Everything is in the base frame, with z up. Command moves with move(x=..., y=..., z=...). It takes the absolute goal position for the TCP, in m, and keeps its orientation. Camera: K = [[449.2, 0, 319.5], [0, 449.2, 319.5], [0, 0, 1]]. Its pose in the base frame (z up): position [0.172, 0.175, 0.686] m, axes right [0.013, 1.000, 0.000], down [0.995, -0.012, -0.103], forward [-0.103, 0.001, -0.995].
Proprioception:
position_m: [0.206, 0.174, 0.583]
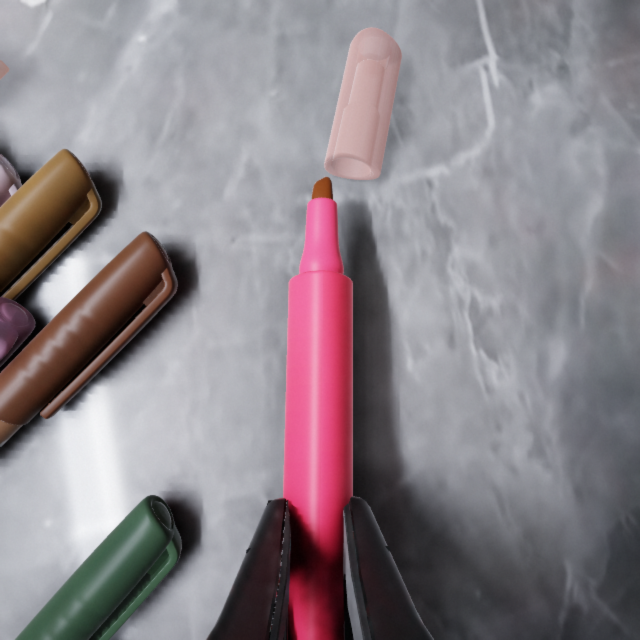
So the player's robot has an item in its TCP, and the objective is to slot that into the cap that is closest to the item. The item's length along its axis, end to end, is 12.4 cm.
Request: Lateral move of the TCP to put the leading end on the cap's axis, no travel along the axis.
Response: move(x=0.207, y=0.180, z=0.574)
